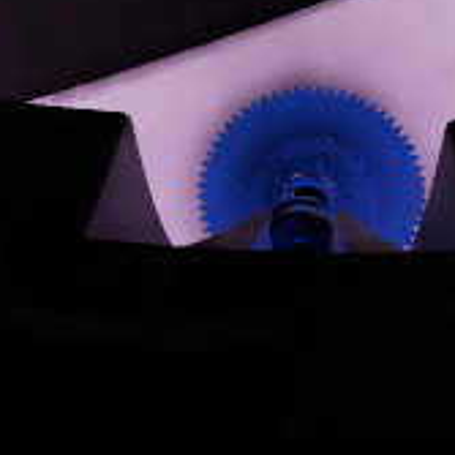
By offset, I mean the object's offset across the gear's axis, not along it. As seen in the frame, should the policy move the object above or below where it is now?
Above
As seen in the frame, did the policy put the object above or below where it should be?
Below
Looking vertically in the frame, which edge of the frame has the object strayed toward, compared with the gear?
The bottom edge
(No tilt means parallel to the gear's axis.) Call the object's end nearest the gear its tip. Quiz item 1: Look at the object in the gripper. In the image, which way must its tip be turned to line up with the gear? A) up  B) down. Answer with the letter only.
B
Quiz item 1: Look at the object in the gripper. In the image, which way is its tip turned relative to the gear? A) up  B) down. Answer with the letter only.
A
